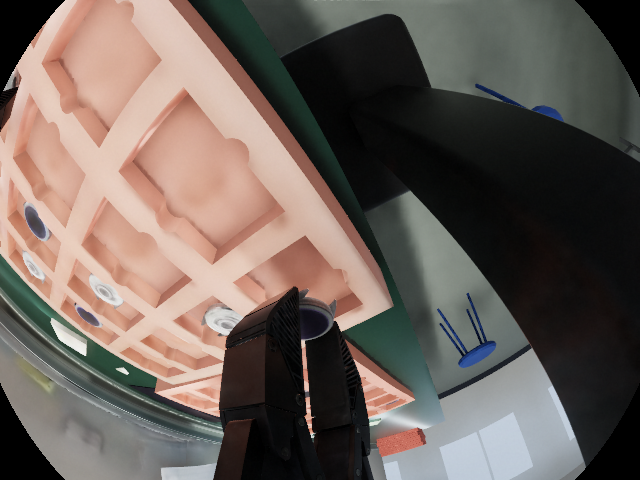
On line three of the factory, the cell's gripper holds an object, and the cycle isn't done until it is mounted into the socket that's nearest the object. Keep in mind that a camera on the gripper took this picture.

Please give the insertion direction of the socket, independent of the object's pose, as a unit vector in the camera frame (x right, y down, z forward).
[-0.11, -0.59, 0.80]
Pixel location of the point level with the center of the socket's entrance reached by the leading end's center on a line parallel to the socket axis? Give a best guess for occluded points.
(299, 296)
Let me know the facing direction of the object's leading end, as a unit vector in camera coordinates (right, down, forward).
[-0.11, -0.58, 0.81]
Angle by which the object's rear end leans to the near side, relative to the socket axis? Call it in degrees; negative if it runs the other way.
1
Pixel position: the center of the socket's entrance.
(302, 295)
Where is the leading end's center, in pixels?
(300, 313)
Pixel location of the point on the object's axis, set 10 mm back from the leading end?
(301, 325)
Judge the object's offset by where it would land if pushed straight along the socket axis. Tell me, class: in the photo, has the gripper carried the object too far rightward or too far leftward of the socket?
It has carried it too far leftward.
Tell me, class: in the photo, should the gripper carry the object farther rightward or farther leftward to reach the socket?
It should carry it farther rightward.
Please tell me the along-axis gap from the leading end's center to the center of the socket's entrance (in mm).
14.3 mm
